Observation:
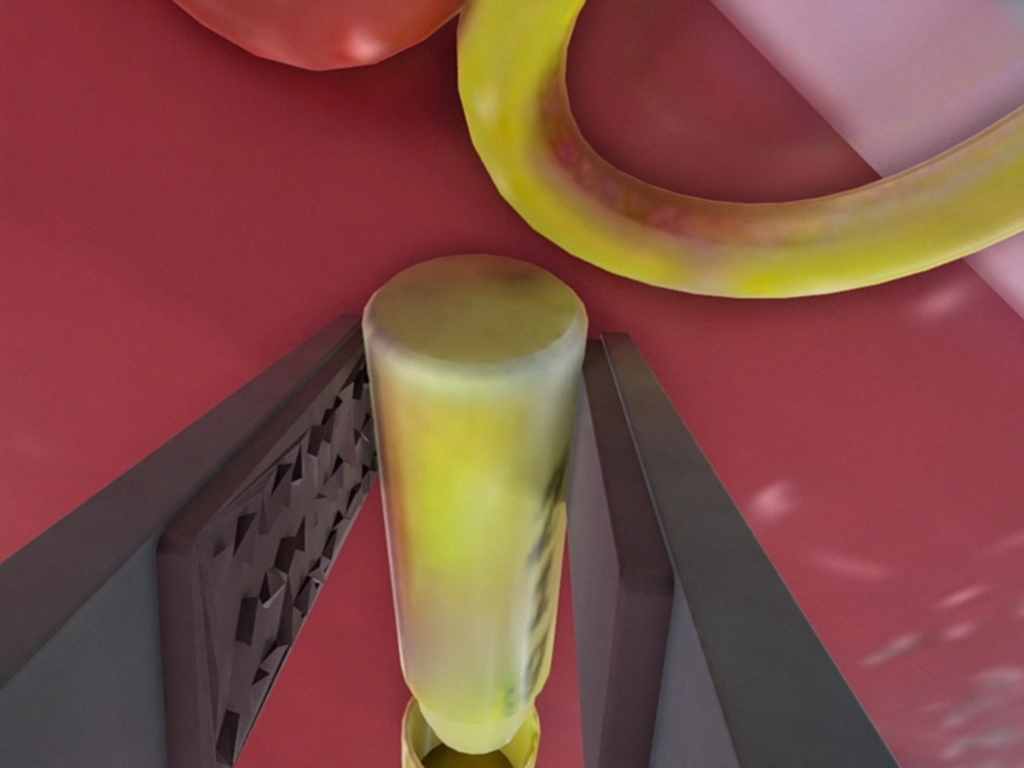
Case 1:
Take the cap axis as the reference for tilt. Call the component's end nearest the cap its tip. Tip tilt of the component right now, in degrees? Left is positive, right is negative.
-3°
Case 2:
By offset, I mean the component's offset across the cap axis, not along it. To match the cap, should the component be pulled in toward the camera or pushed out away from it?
Pulled in
